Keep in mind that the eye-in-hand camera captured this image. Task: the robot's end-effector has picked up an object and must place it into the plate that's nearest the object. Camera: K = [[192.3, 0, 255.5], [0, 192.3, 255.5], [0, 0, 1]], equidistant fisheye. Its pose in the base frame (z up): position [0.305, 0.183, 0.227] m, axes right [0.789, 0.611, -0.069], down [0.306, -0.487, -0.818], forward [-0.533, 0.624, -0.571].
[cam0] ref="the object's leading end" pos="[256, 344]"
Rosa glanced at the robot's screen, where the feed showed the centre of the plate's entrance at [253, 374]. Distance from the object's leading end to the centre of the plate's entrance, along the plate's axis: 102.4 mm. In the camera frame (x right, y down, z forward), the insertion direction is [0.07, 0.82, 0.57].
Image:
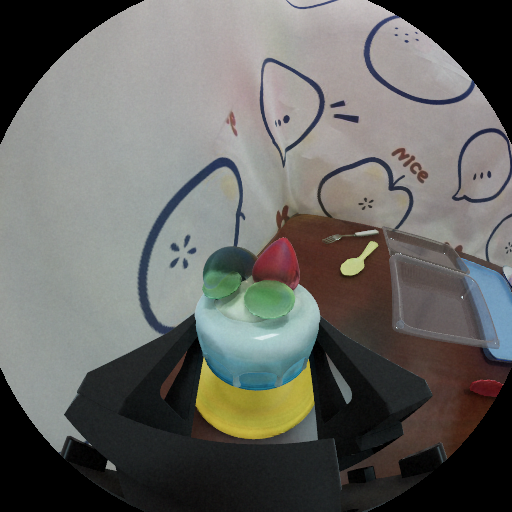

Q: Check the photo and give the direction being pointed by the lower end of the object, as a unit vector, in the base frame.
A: [0.07, -0.22, -0.97]
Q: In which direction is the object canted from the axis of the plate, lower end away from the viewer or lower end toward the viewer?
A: toward
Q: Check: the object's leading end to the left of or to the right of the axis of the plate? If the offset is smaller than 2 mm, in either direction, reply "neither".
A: right
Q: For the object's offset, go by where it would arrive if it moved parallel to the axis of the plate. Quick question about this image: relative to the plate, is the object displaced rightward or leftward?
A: It's displaced rightward.
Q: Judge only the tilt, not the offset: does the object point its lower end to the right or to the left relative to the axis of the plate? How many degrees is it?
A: left, 7°
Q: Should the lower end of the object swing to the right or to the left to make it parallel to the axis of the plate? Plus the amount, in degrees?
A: right, 7°
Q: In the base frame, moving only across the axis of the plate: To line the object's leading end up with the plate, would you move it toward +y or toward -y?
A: +y
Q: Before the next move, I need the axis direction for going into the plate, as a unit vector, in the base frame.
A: [0.00, 0.00, -1.00]
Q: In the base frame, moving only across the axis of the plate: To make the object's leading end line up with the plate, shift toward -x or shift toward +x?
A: -x
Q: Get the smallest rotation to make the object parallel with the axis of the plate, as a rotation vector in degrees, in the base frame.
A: [13, 4, 0]
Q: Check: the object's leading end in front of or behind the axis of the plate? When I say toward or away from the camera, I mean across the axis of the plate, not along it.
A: in front
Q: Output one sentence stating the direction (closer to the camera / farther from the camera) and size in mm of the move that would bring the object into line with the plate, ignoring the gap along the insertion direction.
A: Move it 18.6 mm farther from the camera.
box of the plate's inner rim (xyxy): [190, 322, 318, 437]
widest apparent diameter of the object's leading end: 106 px
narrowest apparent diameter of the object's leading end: 78 px
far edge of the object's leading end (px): [248, 312]
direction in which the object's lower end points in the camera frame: [-0.01, 0.92, 0.38]
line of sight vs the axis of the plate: 20°
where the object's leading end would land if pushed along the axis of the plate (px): [263, 388]
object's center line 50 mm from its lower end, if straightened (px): [249, 289]
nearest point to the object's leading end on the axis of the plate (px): [242, 323]
